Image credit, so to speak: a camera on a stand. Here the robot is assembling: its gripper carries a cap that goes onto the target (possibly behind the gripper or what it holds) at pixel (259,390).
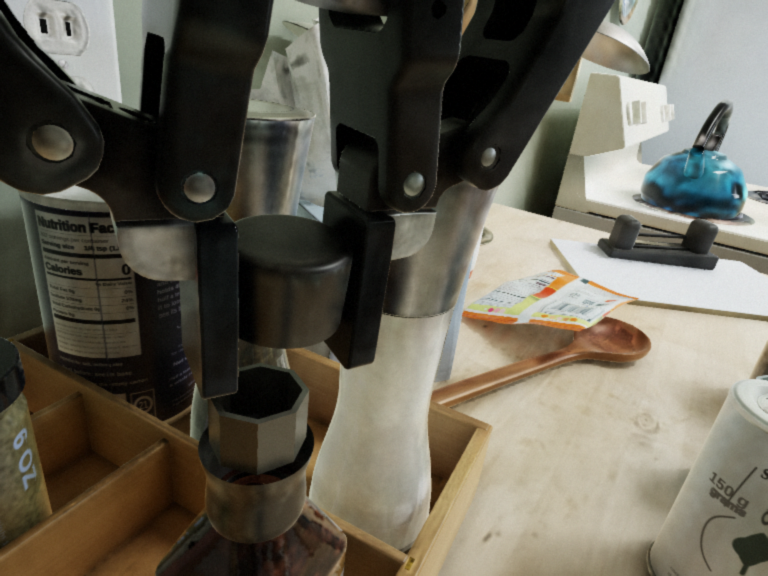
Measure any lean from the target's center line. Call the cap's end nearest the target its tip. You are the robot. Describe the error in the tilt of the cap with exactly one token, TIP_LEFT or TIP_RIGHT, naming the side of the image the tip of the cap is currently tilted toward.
TIP_LEFT

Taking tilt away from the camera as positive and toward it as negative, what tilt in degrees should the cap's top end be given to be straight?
+5°

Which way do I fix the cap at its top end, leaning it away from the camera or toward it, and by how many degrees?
Away from the camera, 5°

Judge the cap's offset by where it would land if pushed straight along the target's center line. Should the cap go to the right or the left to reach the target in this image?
The left

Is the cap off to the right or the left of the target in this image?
The right

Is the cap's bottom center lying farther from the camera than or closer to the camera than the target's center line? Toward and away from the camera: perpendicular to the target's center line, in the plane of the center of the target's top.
farther

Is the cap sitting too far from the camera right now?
Yes
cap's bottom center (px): (281, 312)
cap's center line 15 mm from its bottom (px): (286, 252)
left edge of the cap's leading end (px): (218, 309)
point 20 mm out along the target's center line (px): (260, 312)
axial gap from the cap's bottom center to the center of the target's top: 16.6 mm
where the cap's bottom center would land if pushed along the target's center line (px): (279, 373)
